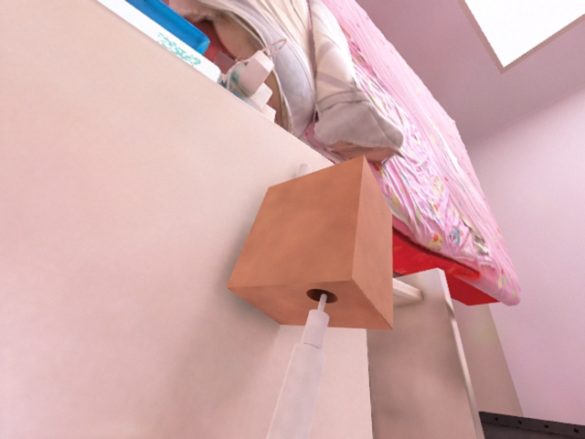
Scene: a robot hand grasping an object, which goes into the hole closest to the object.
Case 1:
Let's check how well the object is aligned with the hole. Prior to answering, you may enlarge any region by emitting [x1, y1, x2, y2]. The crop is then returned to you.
[250, 230, 440, 420]
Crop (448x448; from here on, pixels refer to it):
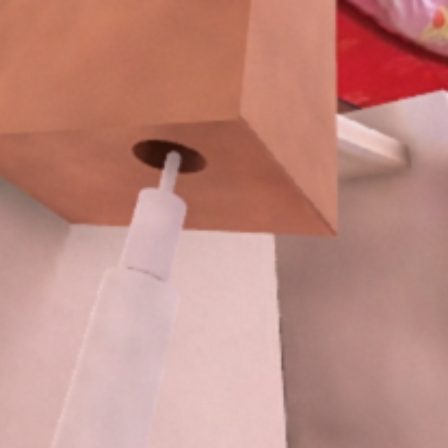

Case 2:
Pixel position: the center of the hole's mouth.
[169, 157]

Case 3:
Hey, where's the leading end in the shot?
[175, 152]

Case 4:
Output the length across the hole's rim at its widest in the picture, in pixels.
76 px

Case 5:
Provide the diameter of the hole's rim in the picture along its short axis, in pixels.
30 px

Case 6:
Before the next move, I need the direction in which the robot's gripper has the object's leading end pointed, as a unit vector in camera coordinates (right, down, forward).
[0.31, -0.69, 0.65]

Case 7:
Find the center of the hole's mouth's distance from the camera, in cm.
8.2 cm

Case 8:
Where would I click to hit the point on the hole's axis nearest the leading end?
[167, 166]

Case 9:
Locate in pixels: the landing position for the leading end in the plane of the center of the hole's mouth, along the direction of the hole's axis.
[176, 143]

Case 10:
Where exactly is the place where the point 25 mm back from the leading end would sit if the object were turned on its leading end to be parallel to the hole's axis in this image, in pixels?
[135, 393]

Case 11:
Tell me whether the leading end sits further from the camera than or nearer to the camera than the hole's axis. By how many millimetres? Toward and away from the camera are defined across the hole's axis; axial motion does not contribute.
Nearer, 4.9 mm

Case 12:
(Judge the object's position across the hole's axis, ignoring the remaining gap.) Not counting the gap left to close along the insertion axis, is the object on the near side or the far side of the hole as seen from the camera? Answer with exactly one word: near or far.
near

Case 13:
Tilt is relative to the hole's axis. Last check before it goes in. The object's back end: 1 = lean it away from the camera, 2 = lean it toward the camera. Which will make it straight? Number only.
1

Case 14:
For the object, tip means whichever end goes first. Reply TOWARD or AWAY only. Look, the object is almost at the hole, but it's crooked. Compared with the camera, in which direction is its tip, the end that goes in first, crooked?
AWAY

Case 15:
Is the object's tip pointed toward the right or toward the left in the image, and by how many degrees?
Toward the right, 4.6°

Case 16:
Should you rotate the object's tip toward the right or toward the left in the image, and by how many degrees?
Toward the left, 4.6°

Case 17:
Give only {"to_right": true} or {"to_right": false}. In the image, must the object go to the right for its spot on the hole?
{"to_right": false}
